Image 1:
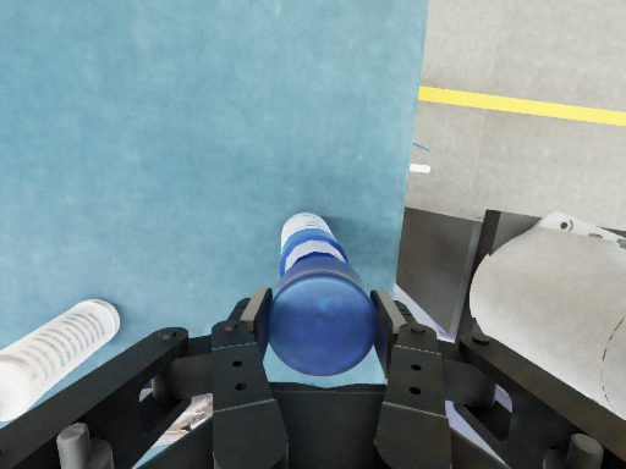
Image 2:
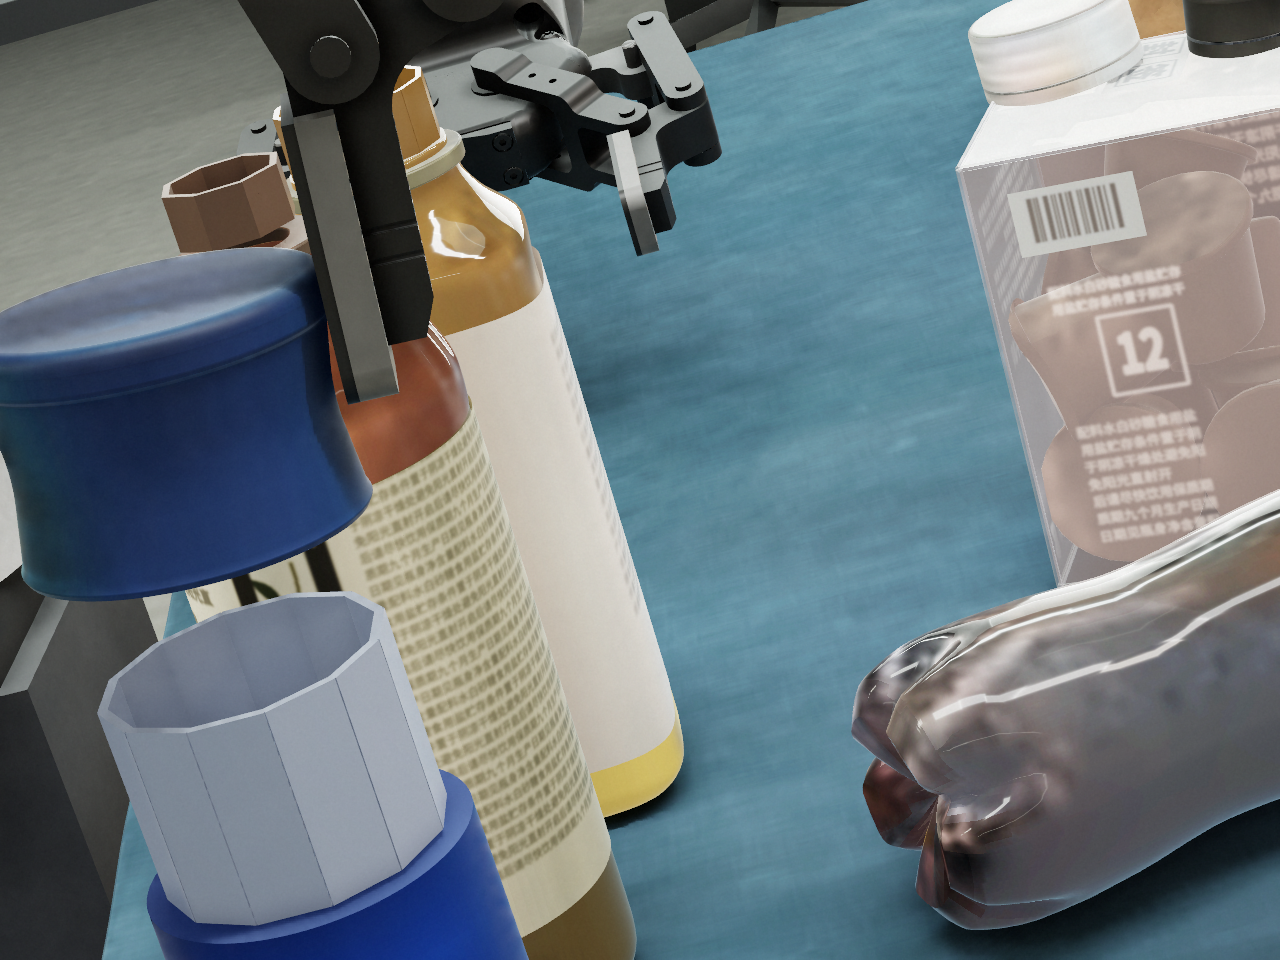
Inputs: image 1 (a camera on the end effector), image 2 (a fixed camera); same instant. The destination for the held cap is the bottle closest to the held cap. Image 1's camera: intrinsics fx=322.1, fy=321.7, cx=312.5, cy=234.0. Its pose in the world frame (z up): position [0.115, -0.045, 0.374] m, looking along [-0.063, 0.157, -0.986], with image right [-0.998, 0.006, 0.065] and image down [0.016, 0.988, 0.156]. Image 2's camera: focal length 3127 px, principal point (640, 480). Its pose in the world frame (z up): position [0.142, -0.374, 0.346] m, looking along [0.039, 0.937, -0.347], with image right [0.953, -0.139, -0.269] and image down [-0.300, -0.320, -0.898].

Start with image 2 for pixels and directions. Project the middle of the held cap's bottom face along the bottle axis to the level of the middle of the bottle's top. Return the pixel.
(240, 650)

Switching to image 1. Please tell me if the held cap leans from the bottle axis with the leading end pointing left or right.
Right

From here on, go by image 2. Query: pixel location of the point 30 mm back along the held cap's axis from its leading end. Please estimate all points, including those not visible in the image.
(142, 316)

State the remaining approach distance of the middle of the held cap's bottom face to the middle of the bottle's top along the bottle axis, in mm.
17.3 mm

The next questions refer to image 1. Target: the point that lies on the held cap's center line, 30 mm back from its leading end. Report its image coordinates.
(321, 326)

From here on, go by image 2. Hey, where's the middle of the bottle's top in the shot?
(242, 660)

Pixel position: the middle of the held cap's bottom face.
(199, 534)

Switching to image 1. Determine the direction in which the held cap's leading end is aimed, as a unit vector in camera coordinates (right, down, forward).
[0.01, -0.21, 0.98]

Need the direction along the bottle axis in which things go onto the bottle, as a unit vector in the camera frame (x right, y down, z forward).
[-0.06, -0.16, 0.99]

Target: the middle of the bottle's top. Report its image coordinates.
(317, 282)

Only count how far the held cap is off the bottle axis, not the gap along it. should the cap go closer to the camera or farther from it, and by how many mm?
closer to the camera, 3.3 mm

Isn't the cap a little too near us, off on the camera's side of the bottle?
No

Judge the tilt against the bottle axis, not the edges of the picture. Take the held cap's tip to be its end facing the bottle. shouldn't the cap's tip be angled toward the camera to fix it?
no

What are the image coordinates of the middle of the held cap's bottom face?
(320, 298)

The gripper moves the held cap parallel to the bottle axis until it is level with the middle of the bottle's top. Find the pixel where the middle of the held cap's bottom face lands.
(318, 288)
